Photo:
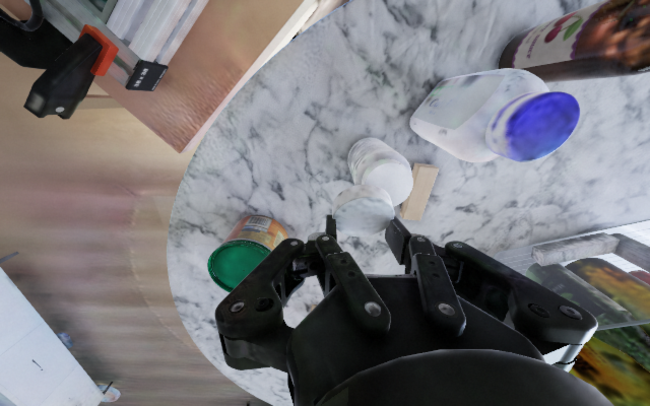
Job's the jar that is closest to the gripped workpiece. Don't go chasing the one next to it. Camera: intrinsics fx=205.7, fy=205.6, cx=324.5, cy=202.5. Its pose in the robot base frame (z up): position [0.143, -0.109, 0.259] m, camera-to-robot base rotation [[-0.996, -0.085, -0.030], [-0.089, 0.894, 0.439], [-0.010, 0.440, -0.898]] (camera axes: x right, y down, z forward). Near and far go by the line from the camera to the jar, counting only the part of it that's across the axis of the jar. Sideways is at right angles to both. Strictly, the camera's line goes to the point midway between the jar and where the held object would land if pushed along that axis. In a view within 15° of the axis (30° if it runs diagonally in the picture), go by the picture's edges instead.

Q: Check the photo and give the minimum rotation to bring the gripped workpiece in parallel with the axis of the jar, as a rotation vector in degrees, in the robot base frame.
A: [18, 2, 0]
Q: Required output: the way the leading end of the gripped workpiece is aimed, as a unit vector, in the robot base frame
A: [0.04, -0.31, -0.95]
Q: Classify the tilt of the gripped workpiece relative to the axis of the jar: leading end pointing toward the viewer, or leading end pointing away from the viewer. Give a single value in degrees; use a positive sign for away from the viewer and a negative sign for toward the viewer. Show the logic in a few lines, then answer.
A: Leading end at (361, 206)
10 mm back along its center line: (362, 215)
If it were straight, that would be at (363, 212)
The difference has a component of 3.1 px away from the viewer
At about 1.14 px/mm, that's 3.1 / 1.14 = 2.7 mm
Its rear end leans asin(2.7 / 10) = 16° that way, so its leading end points toward the viewer
So: -16
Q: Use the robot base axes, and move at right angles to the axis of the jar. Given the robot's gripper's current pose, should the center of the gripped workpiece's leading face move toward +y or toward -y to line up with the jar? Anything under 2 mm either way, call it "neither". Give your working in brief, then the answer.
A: Move to the right ≈ 26.7 mm, along [-0.82, -0.57, 0.00]
Move away from the viewer ≈ 1.6 mm, along [-0.57, 0.82, 0.00]
y: 26.7 × -0.57 + 1.6 × 0.82 = -13.9 mm
So: -y
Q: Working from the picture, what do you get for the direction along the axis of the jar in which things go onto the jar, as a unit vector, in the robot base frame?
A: [0.00, 0.00, -1.00]
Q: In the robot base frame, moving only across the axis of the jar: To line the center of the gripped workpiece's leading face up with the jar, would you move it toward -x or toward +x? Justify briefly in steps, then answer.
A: Move to the right ≈ 26.7 mm, along [-0.82, -0.57, 0.00]
Move away from the viewer ≈ 1.6 mm, along [-0.57, 0.82, 0.00]
x: 26.7 × -0.82 + 1.6 × -0.57 = -22.8 mm
So: -x
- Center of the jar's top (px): (388, 186)
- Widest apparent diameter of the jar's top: 51 px
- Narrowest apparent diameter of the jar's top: 43 px
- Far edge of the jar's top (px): (397, 205)
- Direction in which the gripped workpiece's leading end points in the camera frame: [0.00, -0.70, 0.72]
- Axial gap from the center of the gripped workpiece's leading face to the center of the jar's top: 13.8 mm
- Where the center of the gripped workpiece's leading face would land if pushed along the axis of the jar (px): (358, 199)
